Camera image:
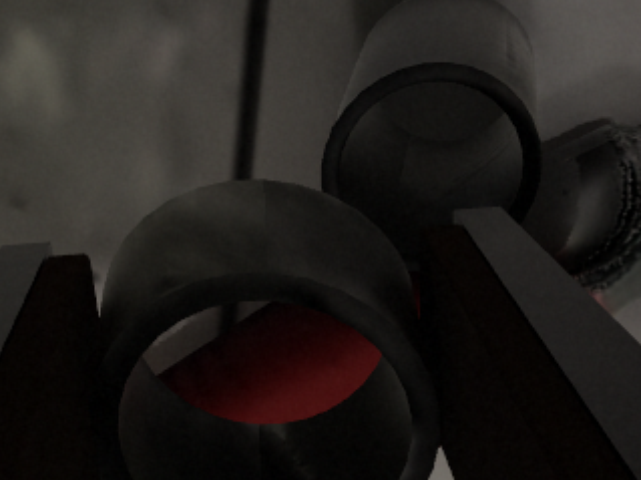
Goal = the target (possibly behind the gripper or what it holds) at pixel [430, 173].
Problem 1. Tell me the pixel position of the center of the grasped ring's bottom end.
[261, 315]
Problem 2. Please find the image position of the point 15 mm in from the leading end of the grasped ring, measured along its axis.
[267, 411]
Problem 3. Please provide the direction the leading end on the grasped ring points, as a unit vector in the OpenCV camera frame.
[-0.08, -0.50, 0.86]
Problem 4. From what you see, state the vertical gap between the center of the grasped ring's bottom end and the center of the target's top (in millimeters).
36.7 mm
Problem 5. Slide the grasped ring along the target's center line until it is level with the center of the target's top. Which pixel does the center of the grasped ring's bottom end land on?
[308, 169]
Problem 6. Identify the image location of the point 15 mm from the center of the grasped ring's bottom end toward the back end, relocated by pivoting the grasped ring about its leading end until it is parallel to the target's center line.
[230, 409]
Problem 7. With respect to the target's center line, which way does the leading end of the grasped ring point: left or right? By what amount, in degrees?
Left, 10 degrees
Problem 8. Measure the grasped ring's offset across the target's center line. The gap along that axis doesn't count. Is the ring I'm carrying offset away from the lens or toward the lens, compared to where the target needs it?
It's offset away from the lens.
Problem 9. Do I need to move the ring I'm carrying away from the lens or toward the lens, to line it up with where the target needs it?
I need to move it toward the lens.
